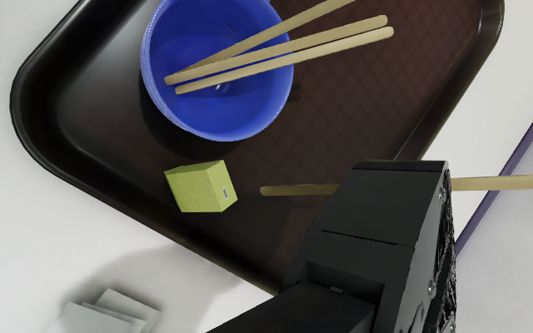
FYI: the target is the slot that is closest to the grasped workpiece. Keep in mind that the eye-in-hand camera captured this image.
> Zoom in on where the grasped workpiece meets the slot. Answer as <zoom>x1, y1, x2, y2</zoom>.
<zoom>220, 140, 340, 260</zoom>
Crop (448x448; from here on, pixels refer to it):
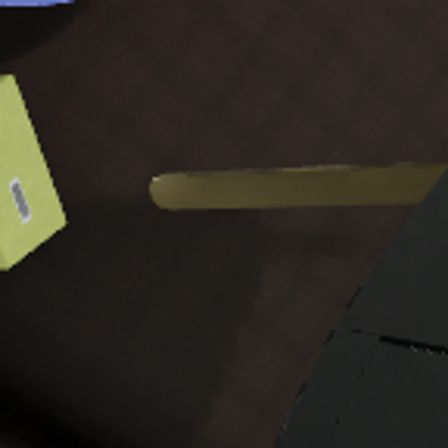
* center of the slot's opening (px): (20, 200)
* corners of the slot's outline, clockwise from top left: (10, 186), (18, 180), (30, 215), (23, 220)
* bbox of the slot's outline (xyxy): [10, 180, 30, 220]
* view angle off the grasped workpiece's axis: 58.3°
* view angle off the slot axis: 45.0°
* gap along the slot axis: 31 mm
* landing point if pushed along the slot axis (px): (13, 200)
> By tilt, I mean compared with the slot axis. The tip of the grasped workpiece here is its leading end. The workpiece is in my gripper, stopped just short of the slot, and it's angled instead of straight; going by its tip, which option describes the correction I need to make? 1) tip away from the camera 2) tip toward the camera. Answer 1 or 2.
1
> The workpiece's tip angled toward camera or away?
toward
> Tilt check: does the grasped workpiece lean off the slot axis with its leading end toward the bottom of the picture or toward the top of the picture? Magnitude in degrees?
up, 1.2°
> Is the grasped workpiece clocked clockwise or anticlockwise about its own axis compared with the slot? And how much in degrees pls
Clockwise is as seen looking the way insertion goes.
Unclear from this view: probably between 16.0° clockwise and 14.0° anticlockwise. I'd look again from closer, or from another side.
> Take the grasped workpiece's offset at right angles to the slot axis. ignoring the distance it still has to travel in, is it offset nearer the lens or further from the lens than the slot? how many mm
nearer the lens, 2 mm
